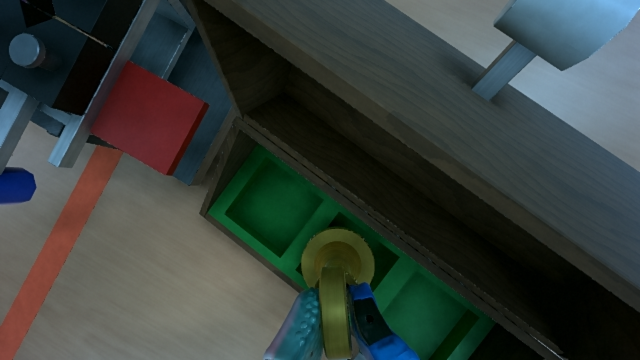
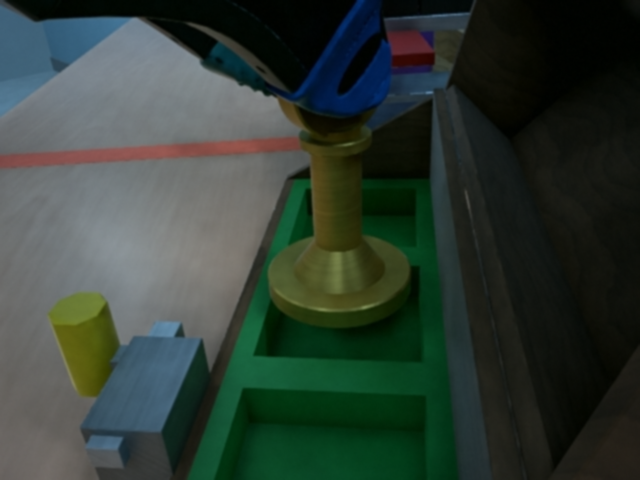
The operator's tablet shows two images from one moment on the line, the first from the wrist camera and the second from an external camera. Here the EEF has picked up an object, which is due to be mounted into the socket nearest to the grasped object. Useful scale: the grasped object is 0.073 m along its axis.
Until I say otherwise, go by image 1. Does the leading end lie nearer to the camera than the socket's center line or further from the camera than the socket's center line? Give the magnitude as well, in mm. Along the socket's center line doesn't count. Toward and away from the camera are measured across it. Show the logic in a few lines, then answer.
Image 1: leading end at [337, 262], socket at [346, 263]
Image 2: leading end at [339, 284], socket at [344, 306]
Let g be the gap along the axis, d the offset away from image 1's camera, and s the offset to the right in image 1
s ≈ -5.1 mm
In image 1 it looks -1.2 mm out along the axis: 0.29 g + 0.96 d + 0.05 s = -1.2
In image 2 it looks 6.2 mm out along the axis: 0.8 g - 0.33 d - 0.51 s = 6.2
Solving: g = 3.6 mm, d = -2.1 mm
So: nearer, 2.1 mm
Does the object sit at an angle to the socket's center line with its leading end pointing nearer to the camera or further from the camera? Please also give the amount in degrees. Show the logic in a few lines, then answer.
Leading end at [337, 262]
50 mm back along its center line: [336, 298]
If it were straight, that would be at [336, 301]
The difference has a component of 2.6 px nearer to the camera
At about 2.7 px/mm, that's 2.6 / 2.7 = 1.0 mm
Its tail end leans asin(1.0 / 50) = 1° that way, so its leading end points further from the camera
So: further, 1°
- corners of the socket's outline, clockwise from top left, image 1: [339, 210], [400, 257], [354, 317], [294, 270]
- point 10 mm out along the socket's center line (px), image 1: [347, 269]
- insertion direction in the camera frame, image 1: [0.07, 0.02, 1.00]
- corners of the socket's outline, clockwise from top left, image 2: [281, 263], [420, 265], [425, 363], [251, 356]
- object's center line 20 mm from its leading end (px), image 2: [337, 223]
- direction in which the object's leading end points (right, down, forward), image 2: [0.04, 0.87, 0.50]
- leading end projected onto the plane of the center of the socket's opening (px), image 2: [340, 295]
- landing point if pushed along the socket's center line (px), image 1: [337, 260]
